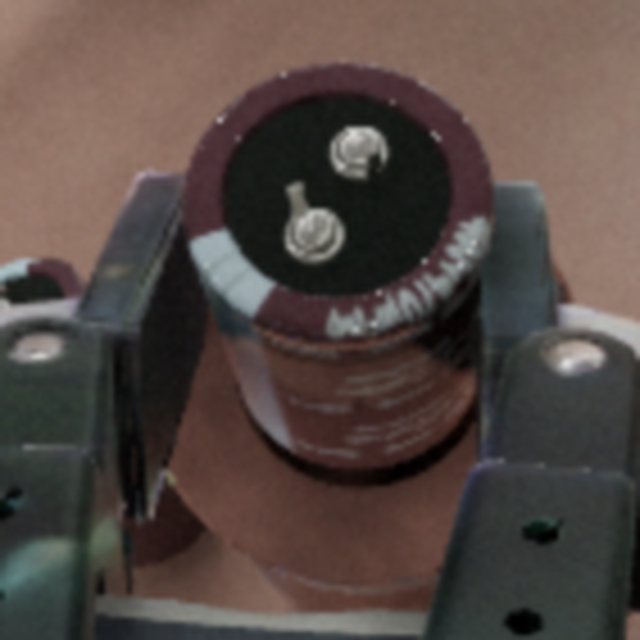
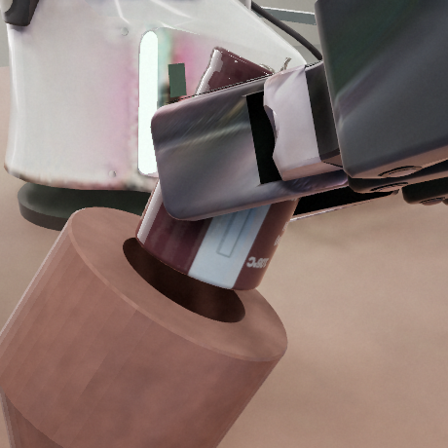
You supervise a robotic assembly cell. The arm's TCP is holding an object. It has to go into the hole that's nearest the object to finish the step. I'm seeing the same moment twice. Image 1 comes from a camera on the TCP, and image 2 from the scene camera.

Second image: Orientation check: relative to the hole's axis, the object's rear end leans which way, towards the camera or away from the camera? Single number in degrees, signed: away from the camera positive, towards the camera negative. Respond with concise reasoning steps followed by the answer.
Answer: If it were straight, the object would be seen about 72° from end-on
It's seen about 75° from end-on
Its rear end leans 75 - 72 = 3° away from the camera, so its leading end points towards the camera
So: +3
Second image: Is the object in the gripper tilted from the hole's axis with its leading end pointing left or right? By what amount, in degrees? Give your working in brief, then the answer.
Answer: Leading end at [197, 261]
30 mm back along its center line: [251, 141]
If it were straight, that would be at [269, 152]
The difference has a component of 21.8 px left
At about 4.63 px/mm, that's 21.8 / 4.63 = 4.7 mm
Its rear end leans asin(4.7 / 30) = 9° that way, so its leading end points right
So: 9° right
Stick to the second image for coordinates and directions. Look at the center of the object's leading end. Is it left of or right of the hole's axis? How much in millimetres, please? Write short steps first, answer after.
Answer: Leading end at [197, 261], hole at [186, 278]
Gap along the axis ≈ 5.1 mm
Pushed straight in, it lands at [185, 278]
Its miss has a component of 0.5 px left
Scale that way ≈ 4.41 px/mm
Offset = 0.5 / 4.41 = 0.1 mm
So: 0.1 mm left
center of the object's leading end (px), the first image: [359, 355]
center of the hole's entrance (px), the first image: [361, 364]
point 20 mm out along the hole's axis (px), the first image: [354, 331]
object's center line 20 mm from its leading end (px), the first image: [350, 293]
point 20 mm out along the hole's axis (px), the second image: [233, 208]
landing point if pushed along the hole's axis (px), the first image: [361, 363]
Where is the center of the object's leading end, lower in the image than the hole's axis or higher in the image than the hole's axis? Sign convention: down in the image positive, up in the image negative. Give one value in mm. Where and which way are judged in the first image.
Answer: -0.1
